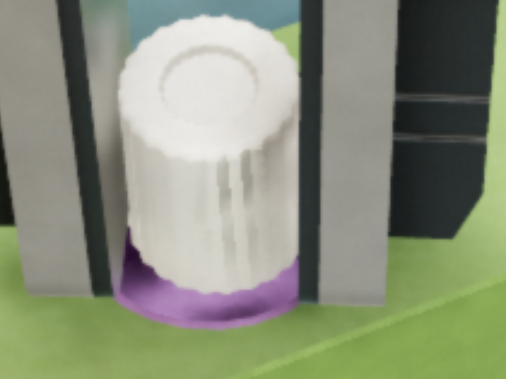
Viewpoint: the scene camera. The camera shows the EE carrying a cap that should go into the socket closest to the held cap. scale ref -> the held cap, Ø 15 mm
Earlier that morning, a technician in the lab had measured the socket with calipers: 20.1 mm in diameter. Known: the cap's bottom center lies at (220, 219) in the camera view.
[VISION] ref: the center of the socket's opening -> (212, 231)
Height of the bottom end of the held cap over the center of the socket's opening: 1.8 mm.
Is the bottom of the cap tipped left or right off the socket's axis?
Right
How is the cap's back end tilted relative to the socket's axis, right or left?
Left
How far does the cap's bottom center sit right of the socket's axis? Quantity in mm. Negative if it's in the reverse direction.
0.7
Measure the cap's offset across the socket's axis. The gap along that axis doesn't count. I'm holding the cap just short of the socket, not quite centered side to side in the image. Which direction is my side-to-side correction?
Leftward.
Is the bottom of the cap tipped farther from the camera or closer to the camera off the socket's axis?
Farther
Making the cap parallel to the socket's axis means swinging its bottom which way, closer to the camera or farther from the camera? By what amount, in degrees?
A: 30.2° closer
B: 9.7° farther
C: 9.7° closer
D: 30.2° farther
C
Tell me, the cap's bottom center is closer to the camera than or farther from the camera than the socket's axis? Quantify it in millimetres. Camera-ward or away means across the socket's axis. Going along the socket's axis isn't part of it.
Closer, 0.4 mm
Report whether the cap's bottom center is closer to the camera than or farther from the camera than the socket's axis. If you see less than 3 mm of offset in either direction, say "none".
none
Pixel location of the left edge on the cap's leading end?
(127, 223)
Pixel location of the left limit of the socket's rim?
(88, 233)
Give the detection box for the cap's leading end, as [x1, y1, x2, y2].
[128, 144, 313, 296]
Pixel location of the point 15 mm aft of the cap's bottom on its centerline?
(210, 107)
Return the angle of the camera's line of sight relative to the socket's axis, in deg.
44.4°
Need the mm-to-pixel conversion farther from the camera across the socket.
8.7
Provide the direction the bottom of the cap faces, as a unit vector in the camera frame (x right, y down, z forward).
[0.01, 0.52, 0.86]
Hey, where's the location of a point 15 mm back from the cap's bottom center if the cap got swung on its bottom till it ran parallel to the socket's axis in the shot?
(218, 82)
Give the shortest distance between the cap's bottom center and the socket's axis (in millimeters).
0.9 mm
